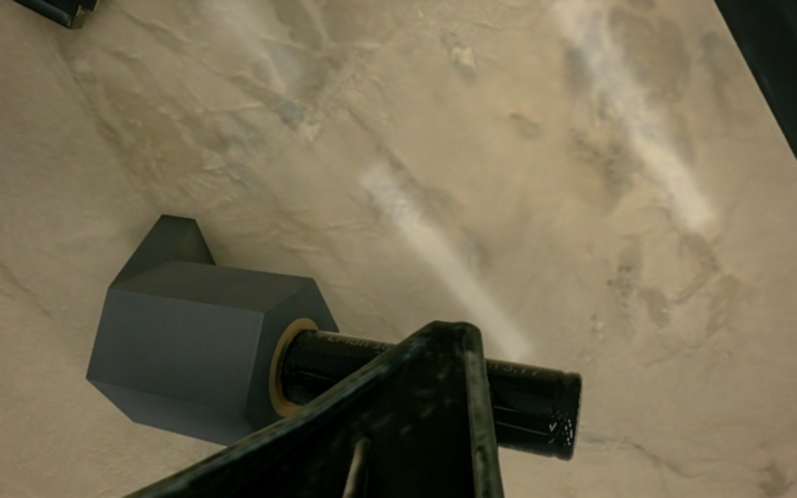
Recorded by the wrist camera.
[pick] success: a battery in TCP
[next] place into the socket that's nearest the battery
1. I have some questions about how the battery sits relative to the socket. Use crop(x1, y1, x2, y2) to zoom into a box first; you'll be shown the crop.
crop(150, 98, 550, 498)
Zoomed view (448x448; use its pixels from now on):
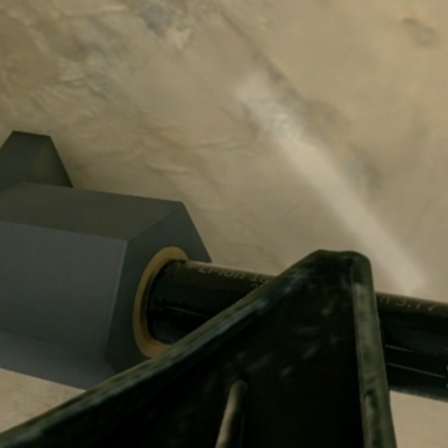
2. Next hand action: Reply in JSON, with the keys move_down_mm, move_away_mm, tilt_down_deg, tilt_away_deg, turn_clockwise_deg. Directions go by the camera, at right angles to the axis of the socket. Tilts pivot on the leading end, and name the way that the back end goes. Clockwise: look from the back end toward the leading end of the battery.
{"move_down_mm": 0.4, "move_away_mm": 6.2, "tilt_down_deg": 0, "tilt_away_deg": -3, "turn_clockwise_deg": 0}
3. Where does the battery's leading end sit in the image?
(162, 299)
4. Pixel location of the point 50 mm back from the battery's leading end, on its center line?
(391, 343)
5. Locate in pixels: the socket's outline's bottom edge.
(155, 346)
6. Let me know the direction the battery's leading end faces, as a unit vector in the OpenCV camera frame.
[-0.94, -0.11, 0.33]
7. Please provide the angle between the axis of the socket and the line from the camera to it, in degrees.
60 degrees
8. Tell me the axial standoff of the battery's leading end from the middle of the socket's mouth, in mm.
3 mm
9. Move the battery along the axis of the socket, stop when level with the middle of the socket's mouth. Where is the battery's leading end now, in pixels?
(151, 297)
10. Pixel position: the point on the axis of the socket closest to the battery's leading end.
(175, 303)
